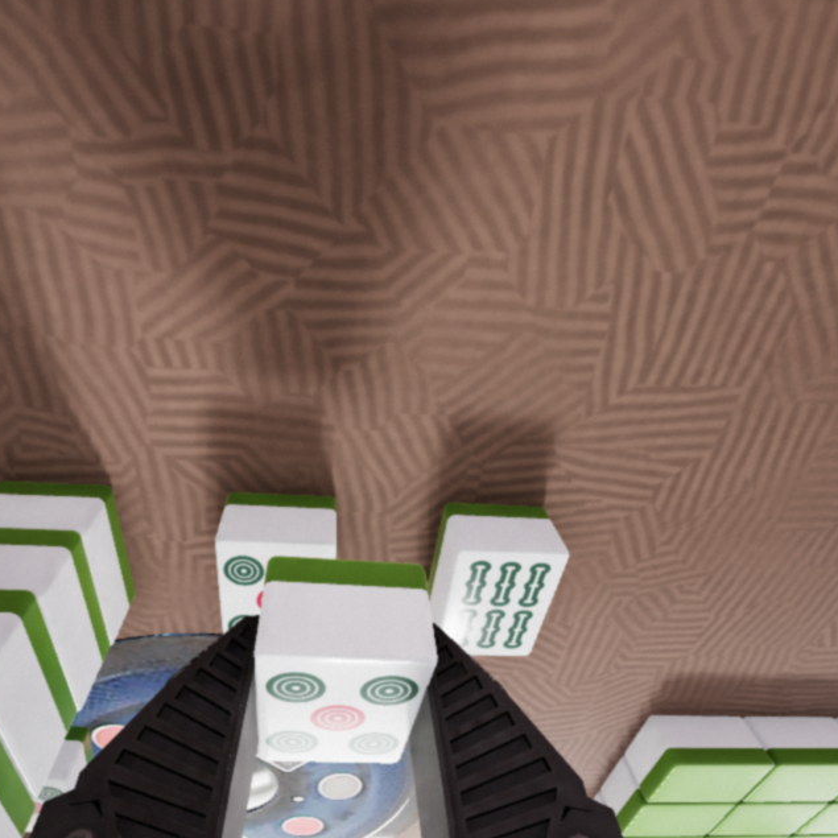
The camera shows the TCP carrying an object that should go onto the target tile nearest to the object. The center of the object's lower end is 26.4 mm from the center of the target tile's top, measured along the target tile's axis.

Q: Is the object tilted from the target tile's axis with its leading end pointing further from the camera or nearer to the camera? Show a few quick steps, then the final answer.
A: If it were straight, the object would be seen about 48° from end-on
It's seen about 55° from end-on
Its back end leans 55 - 48 = 7° further from the camera, so its leading end points nearer to the camera
Answer: nearer
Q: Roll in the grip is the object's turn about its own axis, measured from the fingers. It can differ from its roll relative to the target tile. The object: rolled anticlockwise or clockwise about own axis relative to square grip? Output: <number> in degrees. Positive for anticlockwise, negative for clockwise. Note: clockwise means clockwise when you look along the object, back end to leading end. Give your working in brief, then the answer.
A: Across its leading end, its midline runs from [268, 618] to [407, 624]
Square in the fingers, that would run from [268, 620] to [408, 623]
So it's rolled about 2° clockwise
Answer: -2
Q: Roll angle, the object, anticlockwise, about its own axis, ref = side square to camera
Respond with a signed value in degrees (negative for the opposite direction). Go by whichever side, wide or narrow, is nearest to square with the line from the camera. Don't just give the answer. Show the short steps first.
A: Across its leading end, its midline runs from [268, 618] to [407, 624]
Square to the camera, that would run from [268, 621] to [408, 621]
So it's rolled about 4° clockwise
Answer: -4
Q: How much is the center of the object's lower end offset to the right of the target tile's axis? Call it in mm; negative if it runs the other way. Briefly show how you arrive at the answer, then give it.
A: Leading end at [338, 621], target tile at [276, 601]
Gap along the axis ≈ 26.4 mm
Pushed straight on, it lands at [338, 553]
Its miss has a component of 58.8 px to the right
Scale that way ≈ 3.27 px/mm
Offset = 58.8 / 3.27 = 18.0 mm
Answer: +18.0
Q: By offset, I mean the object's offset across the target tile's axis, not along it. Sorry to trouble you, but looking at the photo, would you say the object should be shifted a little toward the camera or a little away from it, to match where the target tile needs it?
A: away
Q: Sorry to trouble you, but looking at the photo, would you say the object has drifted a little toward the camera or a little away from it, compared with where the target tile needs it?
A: toward
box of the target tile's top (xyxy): [213, 538, 337, 653]
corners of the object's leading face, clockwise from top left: [267, 552], [426, 561], [393, 674], [268, 670]
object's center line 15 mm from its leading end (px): [338, 675]
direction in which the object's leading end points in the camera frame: [-0.03, -0.66, 0.76]
